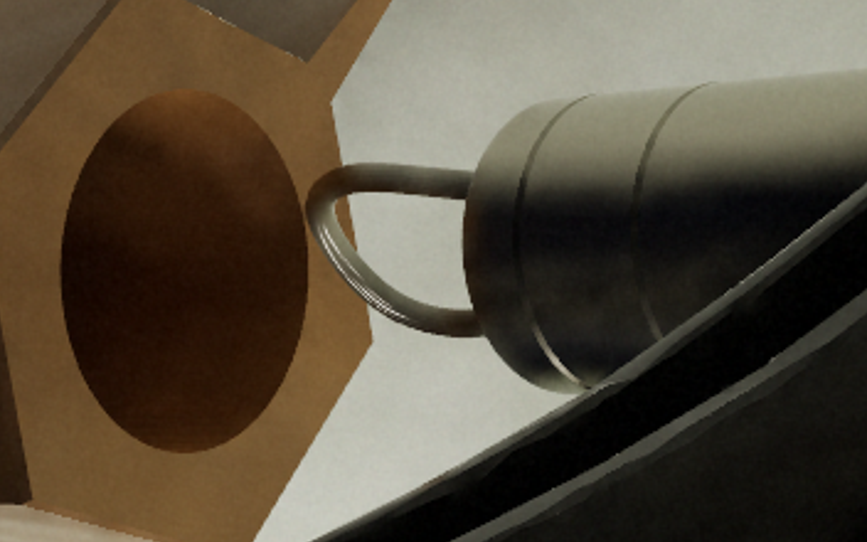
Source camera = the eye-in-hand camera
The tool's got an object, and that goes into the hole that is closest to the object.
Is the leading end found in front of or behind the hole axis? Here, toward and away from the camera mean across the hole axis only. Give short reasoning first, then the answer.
Leading end at [331, 255], hole at [191, 268]
Gap along the axis ≈ 5.0 mm
Pushed straight in, it lands at [264, 259]
Its miss has a component of 72.8 px away from the viewer
Scale that way ≈ 12.12 px/mm
Offset = 72.8 / 12.12 = 6.0 mm
So: Behind
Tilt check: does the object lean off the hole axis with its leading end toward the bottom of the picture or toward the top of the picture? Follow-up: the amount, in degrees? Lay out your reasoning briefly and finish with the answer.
Leading end at [331, 255]
30 mm back along its center line: [758, 233]
If it were straight, that would be at [798, 232]
The difference has a component of 0.4 px toward the top of the picture
At about 20.58 px/mm, that's 0.4 / 20.58 = 0.0 mm
Its rear end leans asin(0.0 / 30) = 0° that way
So: 0°
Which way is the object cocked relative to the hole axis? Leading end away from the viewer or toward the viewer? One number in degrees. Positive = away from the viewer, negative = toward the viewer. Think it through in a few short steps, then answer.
Leading end at [331, 255]
30 mm back along its center line: [758, 233]
If it were straight, that would be at [798, 232]
The difference has a component of 36.3 px toward the viewer
At about 10.19 px/mm, that's 36.3 / 10.19 = 3.6 mm
Its rear end leans asin(3.6 / 30) = 7° that way, so its leading end points away from the viewer
So: 7
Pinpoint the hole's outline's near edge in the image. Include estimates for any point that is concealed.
[60, 275]
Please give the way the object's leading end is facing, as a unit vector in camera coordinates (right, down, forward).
[-0.76, 0.14, 0.63]
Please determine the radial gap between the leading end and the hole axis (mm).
6.0
